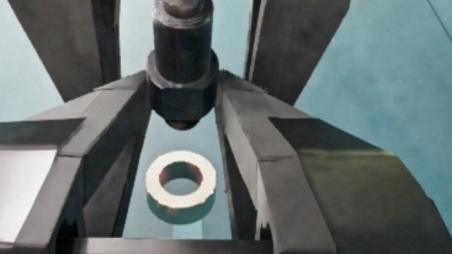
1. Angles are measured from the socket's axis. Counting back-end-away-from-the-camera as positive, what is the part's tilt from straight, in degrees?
-11.1 degrees
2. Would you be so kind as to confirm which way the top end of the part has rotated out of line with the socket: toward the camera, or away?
Toward
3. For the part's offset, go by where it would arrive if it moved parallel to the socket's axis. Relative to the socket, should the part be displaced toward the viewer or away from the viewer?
Away from the viewer
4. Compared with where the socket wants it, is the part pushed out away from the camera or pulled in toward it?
Pulled in
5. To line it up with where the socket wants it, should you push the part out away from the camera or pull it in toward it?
Push out
